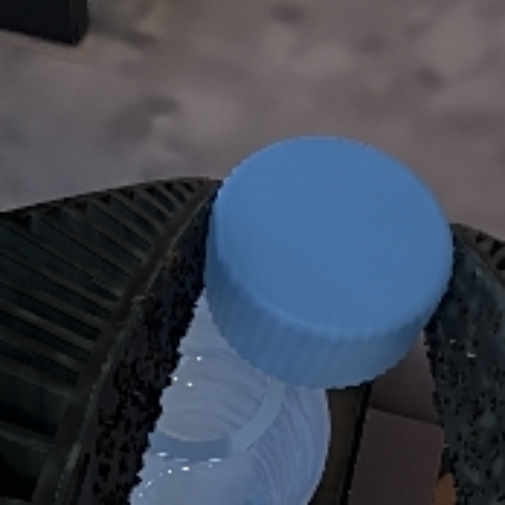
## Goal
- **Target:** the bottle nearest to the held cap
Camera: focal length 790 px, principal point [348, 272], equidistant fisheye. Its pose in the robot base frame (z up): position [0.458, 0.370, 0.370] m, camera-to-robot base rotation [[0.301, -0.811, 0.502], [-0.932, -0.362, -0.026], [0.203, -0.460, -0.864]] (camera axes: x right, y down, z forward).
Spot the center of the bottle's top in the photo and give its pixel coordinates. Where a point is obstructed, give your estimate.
[199, 352]

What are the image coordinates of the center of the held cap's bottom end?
[316, 285]

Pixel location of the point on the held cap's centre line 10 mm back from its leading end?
[330, 244]

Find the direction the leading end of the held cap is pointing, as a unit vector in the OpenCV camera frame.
[-0.21, 0.53, 0.82]

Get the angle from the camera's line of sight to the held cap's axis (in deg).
33 degrees

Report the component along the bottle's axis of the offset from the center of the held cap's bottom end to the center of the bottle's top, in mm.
30.1 mm

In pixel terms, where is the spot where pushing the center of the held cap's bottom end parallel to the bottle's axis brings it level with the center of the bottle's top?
[286, 365]

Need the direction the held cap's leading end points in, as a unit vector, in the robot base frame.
[-0.08, -0.02, -1.00]

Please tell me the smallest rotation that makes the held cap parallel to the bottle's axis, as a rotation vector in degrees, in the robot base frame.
[1, -4, 0]

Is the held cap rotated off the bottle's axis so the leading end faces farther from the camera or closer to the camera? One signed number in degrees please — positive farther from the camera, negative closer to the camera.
-5

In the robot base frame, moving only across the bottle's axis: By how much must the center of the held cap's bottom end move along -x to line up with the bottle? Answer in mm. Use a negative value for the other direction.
+3.6

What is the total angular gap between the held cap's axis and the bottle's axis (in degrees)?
5 degrees
